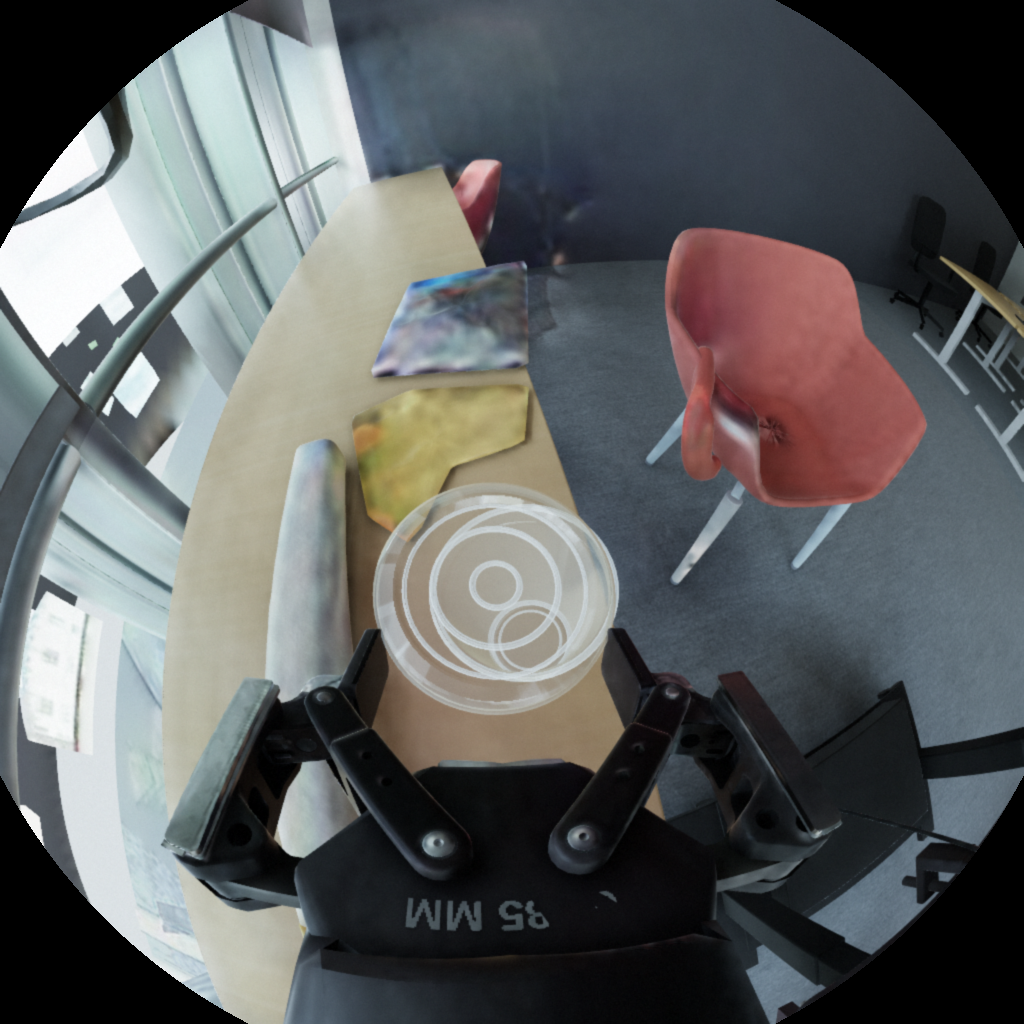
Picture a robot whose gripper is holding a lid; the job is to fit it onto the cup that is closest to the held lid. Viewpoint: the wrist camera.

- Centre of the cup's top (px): (522, 584)
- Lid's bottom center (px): (495, 591)
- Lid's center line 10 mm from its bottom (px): (496, 583)
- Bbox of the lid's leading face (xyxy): [374, 489, 612, 714]
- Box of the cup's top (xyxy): [428, 503, 617, 680]
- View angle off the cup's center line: 20.9 deg
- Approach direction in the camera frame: [0.08, 0.52, 0.85]
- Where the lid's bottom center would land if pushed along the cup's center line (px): (502, 613)
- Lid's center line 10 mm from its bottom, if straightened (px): (491, 582)
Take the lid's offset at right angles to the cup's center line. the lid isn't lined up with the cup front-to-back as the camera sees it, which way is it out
forward, toward the camera
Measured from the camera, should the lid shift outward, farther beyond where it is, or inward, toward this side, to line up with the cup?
Outward
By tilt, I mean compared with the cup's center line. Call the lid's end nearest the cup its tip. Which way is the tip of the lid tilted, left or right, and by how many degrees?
Left, 9.1 degrees
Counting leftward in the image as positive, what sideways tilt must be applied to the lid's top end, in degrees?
9.1°
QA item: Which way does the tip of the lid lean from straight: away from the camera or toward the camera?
The tip leans 3.1° away from the camera.
